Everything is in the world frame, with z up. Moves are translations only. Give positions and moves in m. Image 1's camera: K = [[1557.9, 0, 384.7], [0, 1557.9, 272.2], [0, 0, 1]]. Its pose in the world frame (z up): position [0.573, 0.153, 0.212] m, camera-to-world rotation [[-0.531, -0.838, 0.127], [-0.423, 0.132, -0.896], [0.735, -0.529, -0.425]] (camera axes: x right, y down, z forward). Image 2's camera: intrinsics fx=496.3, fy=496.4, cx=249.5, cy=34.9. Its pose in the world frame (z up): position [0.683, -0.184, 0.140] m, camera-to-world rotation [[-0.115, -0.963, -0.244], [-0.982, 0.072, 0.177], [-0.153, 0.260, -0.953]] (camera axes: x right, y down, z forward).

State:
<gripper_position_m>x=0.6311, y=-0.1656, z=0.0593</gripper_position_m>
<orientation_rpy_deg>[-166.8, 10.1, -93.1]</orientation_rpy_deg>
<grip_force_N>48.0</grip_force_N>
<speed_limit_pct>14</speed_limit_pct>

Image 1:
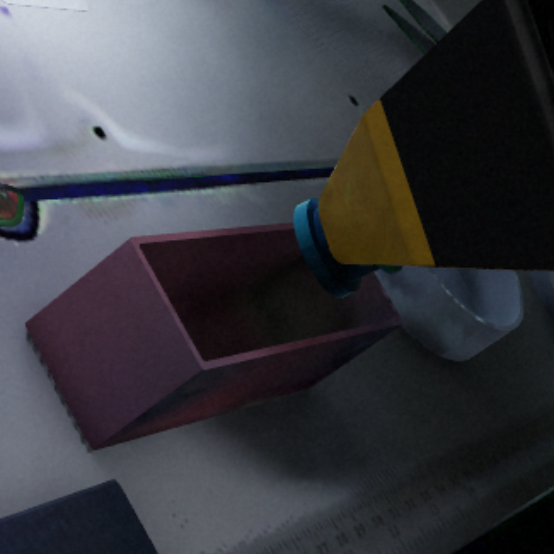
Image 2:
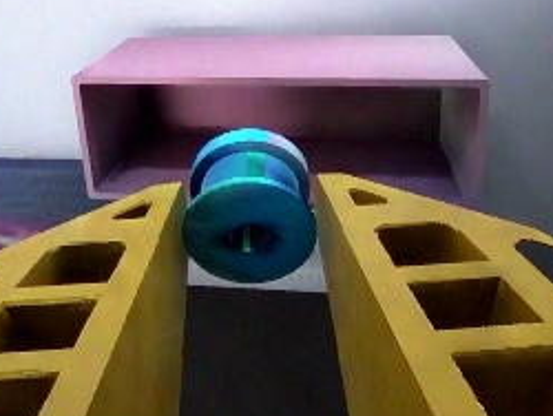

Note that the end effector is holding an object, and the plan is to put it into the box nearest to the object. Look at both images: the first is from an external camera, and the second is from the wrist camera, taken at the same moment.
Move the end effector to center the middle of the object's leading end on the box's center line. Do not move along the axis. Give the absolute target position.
x=0.6307, y=-0.1676, z=0.0593
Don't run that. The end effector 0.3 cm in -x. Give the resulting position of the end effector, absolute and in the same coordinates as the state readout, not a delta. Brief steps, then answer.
Now at x=0.6311, y=-0.1656, z=0.0593
Move by x=-0.0030, y=0.0000, z=0.0000
x: 0.6311 - 0.0030 = 0.6281
y: -0.1656 + 0.0000 = -0.1656
z: 0.0593 + 0.0000 = 0.0593
=> x=0.6281, y=-0.1656, z=0.0593
